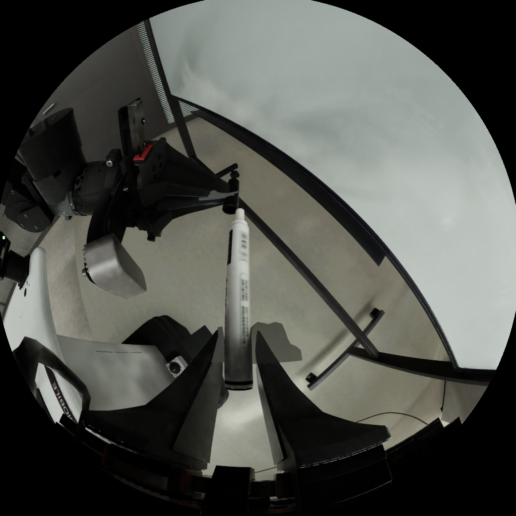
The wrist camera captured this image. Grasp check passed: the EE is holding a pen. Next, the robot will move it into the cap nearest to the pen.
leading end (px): (240, 205)
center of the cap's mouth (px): (230, 209)
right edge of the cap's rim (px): (236, 210)
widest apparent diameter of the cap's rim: 13 px
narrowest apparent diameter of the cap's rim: 8 px
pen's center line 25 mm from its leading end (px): (239, 226)
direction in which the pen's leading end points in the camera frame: [-0.04, -0.86, 0.51]
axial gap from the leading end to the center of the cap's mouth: 0.1 mm
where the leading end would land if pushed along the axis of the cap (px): (240, 204)
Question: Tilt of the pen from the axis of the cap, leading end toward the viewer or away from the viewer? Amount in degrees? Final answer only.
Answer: 8° away
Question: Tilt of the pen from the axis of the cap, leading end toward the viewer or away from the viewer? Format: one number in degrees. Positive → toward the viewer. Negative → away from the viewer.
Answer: -8
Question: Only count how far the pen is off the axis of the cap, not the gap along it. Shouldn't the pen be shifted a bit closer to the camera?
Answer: No
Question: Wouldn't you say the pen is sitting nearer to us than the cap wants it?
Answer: Yes
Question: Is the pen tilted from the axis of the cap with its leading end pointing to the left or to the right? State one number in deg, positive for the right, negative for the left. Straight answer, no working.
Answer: -1
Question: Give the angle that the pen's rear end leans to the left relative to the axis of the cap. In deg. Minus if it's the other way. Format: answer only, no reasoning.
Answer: -1
